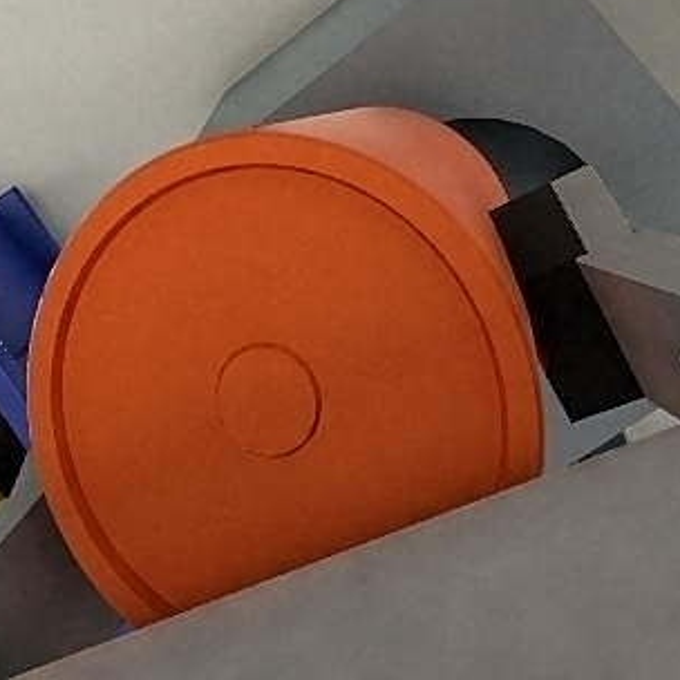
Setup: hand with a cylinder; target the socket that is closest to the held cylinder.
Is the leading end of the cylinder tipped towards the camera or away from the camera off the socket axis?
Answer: away
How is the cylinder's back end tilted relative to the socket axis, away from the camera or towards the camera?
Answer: towards
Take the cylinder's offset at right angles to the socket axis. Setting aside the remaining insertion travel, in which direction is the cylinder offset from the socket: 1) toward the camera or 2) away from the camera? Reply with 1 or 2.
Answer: 1
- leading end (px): [381, 239]
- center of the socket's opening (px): [479, 248]
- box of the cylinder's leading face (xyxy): [254, 106, 517, 378]
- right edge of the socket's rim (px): [621, 237]
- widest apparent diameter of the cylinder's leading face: 277 px
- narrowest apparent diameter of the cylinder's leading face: 257 px
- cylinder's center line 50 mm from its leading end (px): [334, 304]
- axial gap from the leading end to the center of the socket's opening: 10 mm
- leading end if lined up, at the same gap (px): [485, 273]
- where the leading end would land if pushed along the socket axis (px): [381, 217]
